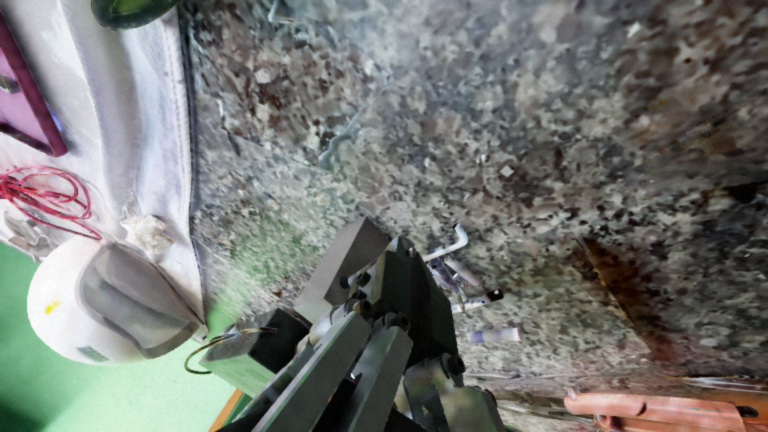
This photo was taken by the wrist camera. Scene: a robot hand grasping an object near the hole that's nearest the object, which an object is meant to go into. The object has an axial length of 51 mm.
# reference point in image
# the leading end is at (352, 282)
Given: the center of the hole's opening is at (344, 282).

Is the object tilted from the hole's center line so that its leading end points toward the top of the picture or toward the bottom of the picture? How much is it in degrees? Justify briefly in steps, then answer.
Leading end at (352, 282)
50 mm back along its center line: (410, 244)
If it were straight, that would be at (419, 259)
The difference has a component of 17.5 px toward the top of the picture
At about 2.07 px/mm, that's 17.5 / 2.07 = 8.5 mm
Its rear end leans asin(8.5 / 50) = 10° that way, so its leading end points toward the bottom of the picture
Answer: down, 10°
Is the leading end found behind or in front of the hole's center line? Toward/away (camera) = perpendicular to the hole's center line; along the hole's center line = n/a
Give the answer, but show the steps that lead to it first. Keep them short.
Leading end at (352, 282), hole at (344, 282)
Gap along the axis ≈ 8.1 mm
Pushed straight in, it lands at (343, 285)
Its miss has a component of 2.2 px toward the viewer
Scale that way ≈ 1.25 px/mm
Offset = 2.2 / 1.25 = 1.8 mm
Answer: in front
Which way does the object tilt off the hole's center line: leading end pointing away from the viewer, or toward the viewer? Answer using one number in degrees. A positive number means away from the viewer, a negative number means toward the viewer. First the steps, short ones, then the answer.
Leading end at (352, 282)
50 mm back along its center line: (410, 244)
If it were straight, that would be at (419, 259)
The difference has a component of 2.3 px toward the viewer
At about 1.13 px/mm, that's 2.3 / 1.13 = 2.0 mm
Its rear end leans asin(2.0 / 50) = 2° that way, so its leading end points away from the viewer
Answer: 2
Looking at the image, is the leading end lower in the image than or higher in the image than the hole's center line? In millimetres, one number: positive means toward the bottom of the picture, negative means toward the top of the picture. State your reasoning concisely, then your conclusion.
Leading end at (352, 282), hole at (344, 282)
Gap along the axis ≈ 8.1 mm
Pushed straight in, it lands at (343, 285)
Its miss has a component of 2.4 px toward the bottom of the picture
Scale that way ≈ 1.67 px/mm
Offset = 2.4 / 1.67 = 1.4 mm
Answer: 1.4
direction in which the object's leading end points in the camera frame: [-0.63, 0.51, 0.58]
